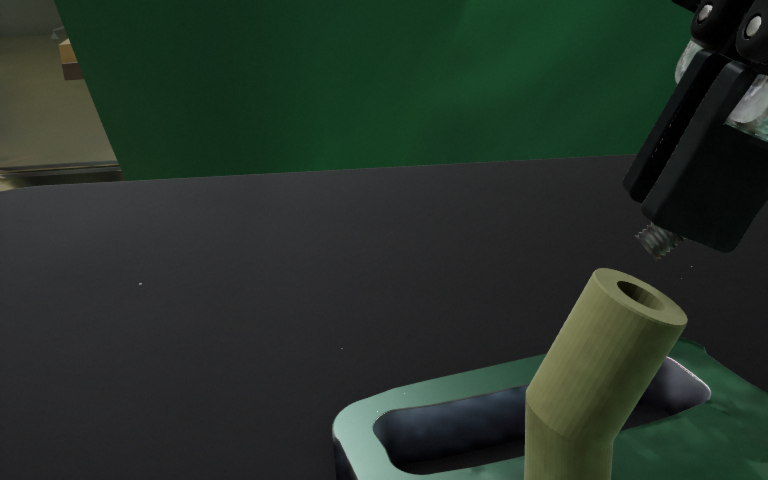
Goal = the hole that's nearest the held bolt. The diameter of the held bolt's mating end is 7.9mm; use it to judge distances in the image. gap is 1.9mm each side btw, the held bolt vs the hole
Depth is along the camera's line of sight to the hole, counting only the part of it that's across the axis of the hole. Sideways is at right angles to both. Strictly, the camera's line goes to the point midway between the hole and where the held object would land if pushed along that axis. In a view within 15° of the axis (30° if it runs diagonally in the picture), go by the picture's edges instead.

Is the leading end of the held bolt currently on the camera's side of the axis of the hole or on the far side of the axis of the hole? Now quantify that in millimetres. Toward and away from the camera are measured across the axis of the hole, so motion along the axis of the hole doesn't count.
far side, 8.2 mm
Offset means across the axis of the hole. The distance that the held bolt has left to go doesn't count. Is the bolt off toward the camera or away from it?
away
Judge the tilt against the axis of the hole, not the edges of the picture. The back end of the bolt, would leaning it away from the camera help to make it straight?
No
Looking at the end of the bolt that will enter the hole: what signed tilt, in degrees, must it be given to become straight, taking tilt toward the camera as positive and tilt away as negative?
-13.0°
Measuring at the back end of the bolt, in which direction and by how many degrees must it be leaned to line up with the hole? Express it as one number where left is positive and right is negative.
+21.4°
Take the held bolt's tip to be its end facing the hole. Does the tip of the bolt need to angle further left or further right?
Further right
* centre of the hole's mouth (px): (640, 295)
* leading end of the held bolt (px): (645, 248)
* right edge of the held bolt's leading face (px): (657, 262)
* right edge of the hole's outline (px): (665, 309)
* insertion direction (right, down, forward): [-0.39, 0.85, 0.36]
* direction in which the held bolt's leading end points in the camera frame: [-0.74, 0.63, 0.23]
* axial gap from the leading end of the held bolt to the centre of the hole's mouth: 8.0 mm
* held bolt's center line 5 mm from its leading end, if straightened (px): (656, 230)
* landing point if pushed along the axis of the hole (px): (628, 277)
